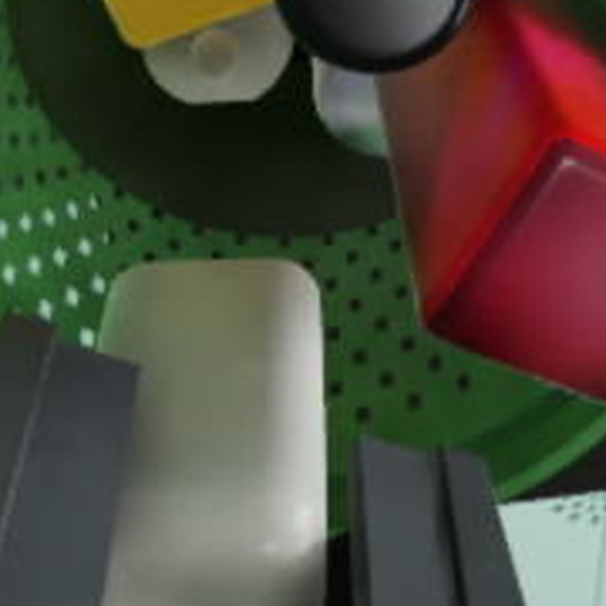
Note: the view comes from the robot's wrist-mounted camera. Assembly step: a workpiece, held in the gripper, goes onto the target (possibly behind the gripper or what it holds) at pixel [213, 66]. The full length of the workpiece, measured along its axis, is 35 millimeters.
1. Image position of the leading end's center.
[216, 339]
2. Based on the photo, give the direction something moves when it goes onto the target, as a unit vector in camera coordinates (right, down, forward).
[0.11, -0.61, 0.78]
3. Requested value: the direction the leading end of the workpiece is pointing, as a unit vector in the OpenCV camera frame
[0.11, -0.55, 0.83]
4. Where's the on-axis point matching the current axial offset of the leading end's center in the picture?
[188, 296]
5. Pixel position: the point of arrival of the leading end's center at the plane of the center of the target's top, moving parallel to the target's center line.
[234, 103]
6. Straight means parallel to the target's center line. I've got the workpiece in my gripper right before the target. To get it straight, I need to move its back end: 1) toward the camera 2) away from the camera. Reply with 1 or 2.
2
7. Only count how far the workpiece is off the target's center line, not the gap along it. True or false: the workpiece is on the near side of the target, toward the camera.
False
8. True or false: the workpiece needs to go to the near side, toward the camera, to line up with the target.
True
